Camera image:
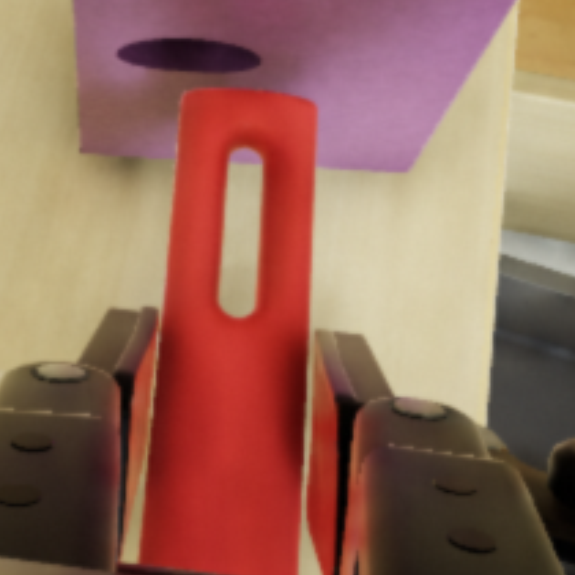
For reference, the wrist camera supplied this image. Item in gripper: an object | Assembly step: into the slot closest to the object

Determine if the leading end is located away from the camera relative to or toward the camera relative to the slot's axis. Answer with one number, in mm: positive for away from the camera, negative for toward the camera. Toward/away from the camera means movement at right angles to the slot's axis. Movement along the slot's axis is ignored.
0
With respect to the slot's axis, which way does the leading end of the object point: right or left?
right
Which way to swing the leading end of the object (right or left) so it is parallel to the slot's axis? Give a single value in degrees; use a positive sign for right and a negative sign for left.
-3.6
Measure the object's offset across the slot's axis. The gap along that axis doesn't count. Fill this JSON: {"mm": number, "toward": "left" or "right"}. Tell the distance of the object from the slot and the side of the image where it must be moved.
{"mm": 10, "toward": "left"}
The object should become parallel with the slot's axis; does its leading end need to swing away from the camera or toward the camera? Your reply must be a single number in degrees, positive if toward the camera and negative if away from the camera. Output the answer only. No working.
-2.2
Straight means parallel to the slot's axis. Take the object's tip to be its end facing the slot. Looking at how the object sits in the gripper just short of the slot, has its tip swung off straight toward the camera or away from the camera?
Its tip has swung 2.2° toward the camera.
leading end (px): [251, 93]
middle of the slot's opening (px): [189, 55]
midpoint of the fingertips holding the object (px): [228, 395]
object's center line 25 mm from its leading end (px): [238, 245]
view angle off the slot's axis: 59.3°
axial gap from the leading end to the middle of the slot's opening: 7 mm
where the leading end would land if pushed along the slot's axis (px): [251, 57]
